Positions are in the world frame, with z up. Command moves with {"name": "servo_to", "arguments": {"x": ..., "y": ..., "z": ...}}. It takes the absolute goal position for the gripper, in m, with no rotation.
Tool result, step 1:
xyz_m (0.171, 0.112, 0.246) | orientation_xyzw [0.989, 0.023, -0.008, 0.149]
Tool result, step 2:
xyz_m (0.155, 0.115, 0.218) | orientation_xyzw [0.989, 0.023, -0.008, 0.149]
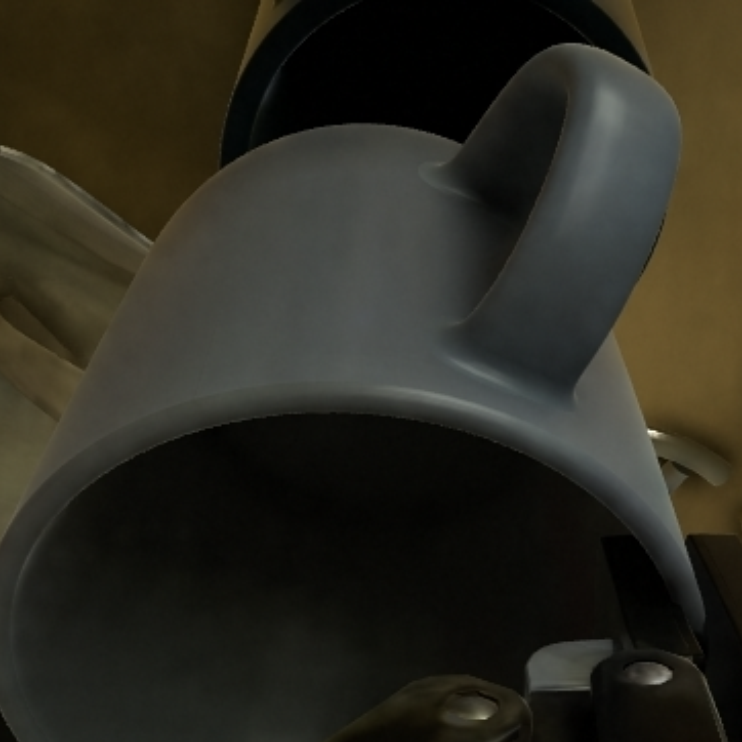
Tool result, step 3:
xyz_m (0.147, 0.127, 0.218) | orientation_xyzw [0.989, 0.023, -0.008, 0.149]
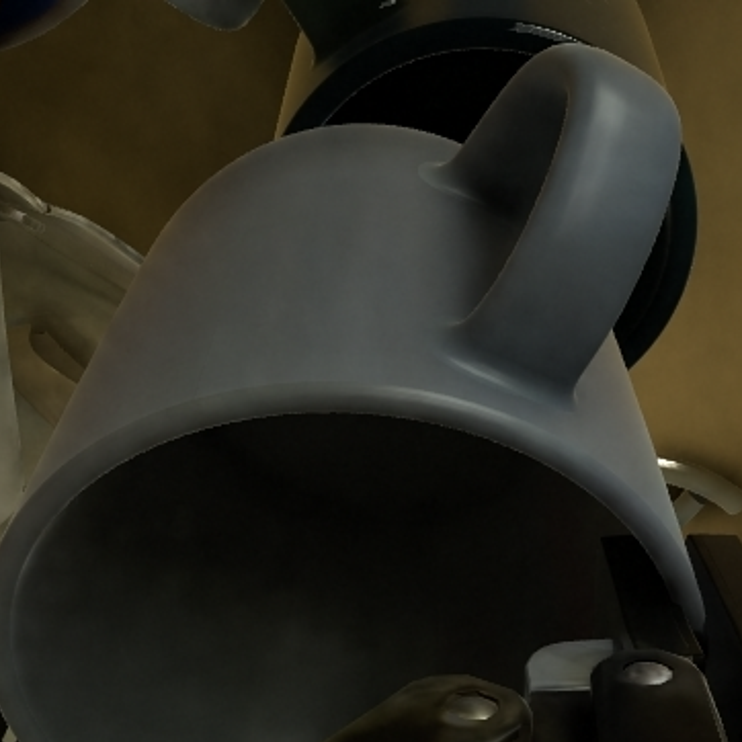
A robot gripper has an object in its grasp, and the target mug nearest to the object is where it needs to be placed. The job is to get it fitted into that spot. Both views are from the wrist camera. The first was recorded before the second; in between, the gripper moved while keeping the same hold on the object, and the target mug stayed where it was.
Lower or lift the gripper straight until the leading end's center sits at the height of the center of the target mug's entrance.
{"name": "servo_to", "arguments": {"x": 0.147, "y": 0.127, "z": 0.157}}
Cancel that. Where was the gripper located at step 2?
(0.155, 0.115, 0.218)
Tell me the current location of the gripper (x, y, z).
(0.147, 0.127, 0.218)
